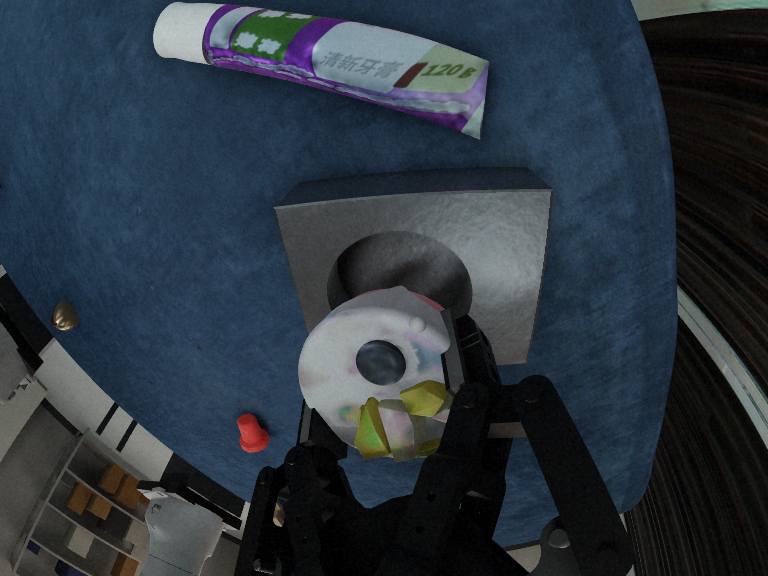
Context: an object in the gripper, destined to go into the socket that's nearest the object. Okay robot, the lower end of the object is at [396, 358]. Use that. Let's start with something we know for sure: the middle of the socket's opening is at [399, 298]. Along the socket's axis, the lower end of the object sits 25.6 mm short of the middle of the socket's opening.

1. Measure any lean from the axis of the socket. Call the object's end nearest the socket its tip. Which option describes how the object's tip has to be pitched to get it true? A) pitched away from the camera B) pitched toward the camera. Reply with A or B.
B
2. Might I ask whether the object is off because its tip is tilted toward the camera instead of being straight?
No
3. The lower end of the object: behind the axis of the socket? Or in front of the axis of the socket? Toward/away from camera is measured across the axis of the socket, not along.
Behind
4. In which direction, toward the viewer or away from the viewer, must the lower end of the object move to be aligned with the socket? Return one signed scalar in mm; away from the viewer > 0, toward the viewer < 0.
-15.3
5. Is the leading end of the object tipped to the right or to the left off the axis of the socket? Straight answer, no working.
Right
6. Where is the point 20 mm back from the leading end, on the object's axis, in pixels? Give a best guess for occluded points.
[385, 381]
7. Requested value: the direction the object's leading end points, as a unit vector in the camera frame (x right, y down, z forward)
[0.25, -0.30, 0.92]
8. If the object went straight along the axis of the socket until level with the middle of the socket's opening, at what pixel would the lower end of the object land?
[399, 323]
